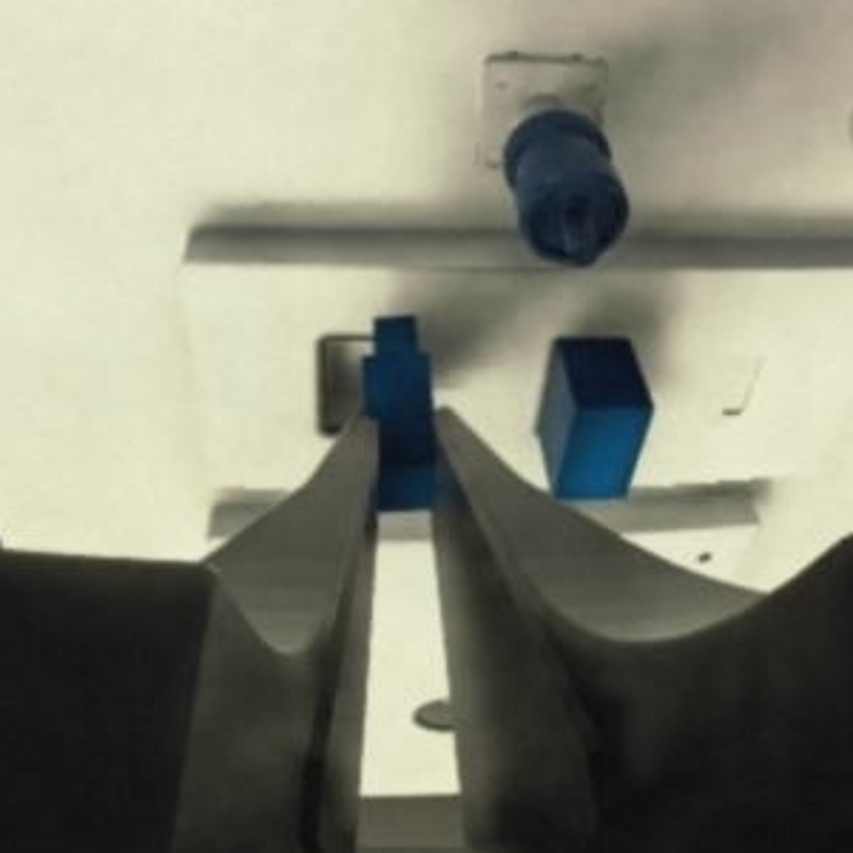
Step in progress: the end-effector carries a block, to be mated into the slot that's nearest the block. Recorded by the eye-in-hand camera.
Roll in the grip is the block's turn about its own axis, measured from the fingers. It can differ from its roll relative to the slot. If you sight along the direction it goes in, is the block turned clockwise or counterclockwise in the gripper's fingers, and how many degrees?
Counterclockwise, 6 degrees
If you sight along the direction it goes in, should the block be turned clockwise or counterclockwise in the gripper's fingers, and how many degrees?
Clockwise, 6 degrees
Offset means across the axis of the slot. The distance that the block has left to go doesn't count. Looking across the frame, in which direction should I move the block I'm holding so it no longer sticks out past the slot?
To the left.
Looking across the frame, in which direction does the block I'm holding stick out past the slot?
To the right.
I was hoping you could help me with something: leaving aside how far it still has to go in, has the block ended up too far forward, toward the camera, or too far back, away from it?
forward
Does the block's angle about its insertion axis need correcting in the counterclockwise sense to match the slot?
No.
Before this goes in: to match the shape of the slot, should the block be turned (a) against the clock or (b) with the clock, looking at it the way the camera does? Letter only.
b
